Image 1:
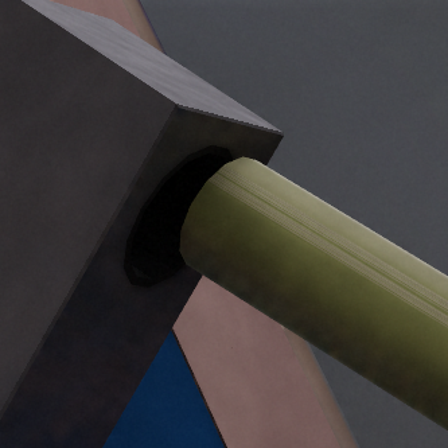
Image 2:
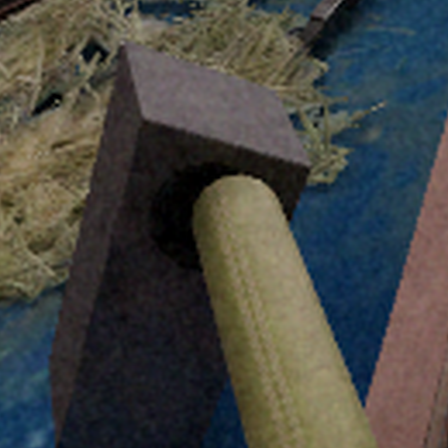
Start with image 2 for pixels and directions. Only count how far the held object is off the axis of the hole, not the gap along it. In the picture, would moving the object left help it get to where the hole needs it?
Yes

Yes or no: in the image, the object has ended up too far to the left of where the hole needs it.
No

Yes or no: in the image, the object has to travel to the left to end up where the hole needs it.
Yes

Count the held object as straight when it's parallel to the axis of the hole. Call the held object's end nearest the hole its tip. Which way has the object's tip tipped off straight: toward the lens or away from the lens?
Away from the lens, by 3°.
